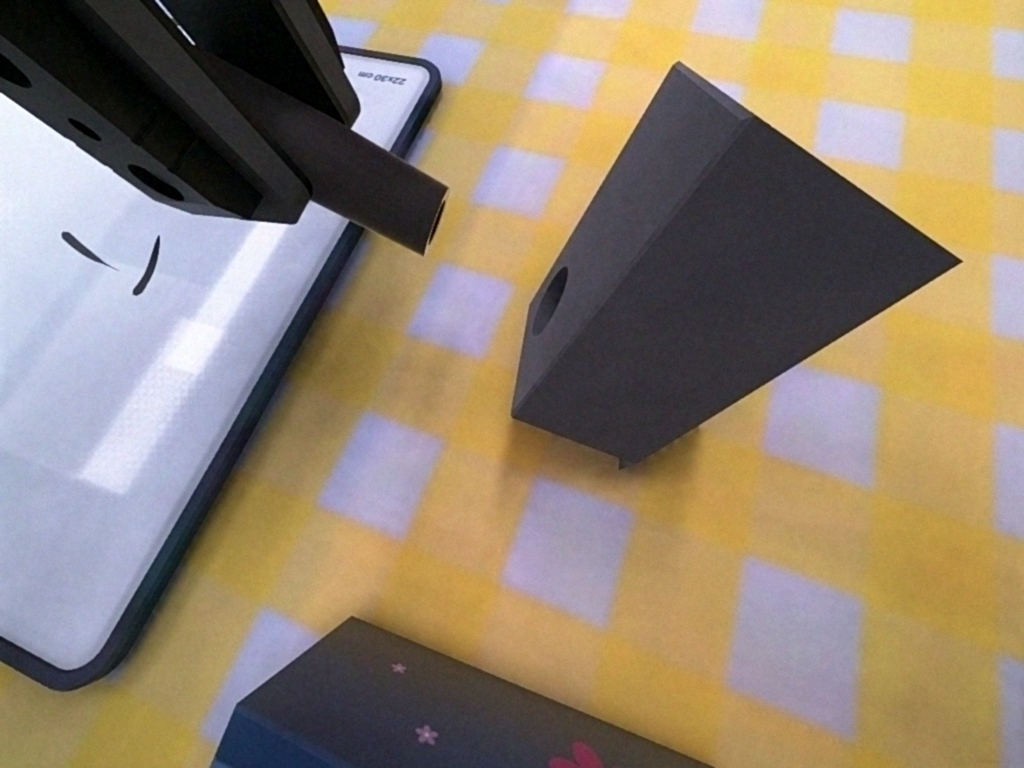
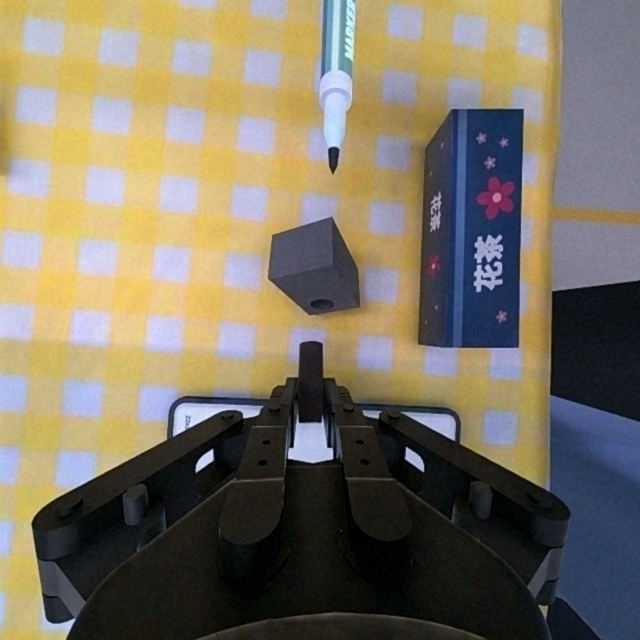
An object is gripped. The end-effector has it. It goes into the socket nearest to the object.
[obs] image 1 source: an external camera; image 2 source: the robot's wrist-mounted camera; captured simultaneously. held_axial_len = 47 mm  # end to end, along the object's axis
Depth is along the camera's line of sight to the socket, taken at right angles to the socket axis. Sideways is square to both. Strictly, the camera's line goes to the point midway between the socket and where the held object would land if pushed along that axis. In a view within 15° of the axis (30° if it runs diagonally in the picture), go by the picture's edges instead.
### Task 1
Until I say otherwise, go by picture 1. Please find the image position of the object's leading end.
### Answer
(438, 223)

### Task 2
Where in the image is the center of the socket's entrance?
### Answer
(549, 301)

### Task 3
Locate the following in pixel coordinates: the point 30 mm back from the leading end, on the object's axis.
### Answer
(286, 142)

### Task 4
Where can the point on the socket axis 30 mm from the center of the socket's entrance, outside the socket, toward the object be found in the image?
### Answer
(417, 239)

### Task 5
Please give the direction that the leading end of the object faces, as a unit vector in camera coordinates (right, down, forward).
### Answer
[0.88, 0.36, 0.31]

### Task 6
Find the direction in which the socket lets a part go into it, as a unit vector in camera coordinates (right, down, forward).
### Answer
[0.91, 0.36, 0.22]

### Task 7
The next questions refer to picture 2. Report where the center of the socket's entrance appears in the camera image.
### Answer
(322, 304)

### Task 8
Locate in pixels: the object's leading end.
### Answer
(311, 344)

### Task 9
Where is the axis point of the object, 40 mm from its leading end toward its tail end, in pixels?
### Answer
(310, 409)

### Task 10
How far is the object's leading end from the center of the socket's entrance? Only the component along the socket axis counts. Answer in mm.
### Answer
27.9 mm

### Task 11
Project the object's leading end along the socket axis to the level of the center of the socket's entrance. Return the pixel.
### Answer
(312, 305)

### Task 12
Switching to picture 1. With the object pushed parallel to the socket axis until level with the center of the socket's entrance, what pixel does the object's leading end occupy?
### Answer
(554, 279)

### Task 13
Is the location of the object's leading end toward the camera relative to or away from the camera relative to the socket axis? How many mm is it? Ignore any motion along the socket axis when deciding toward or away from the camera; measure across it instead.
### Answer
away, 5.3 mm

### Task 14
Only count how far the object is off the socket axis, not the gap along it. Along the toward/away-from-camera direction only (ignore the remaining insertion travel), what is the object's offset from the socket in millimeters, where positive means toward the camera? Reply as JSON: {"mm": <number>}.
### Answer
{"mm": -5.3}

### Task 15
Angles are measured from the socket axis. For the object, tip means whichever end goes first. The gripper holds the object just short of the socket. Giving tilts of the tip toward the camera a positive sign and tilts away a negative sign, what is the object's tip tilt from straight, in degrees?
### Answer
-4.7°

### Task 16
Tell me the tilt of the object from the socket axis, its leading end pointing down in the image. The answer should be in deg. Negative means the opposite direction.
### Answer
1.9

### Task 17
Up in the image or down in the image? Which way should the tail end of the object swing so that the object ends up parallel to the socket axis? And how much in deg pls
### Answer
down, 1.9°

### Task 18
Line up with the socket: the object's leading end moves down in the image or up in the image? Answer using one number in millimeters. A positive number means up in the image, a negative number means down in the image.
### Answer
-4.8

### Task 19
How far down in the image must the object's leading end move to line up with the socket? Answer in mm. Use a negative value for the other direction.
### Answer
4.8

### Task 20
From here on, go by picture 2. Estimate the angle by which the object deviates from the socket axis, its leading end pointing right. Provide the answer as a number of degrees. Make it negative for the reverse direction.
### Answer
-1.1

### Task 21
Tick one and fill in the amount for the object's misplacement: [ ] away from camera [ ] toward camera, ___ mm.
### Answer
Away from camera, 1.5 mm

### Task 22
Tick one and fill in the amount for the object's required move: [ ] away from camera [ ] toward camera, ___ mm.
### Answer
Toward camera, 1.5 mm
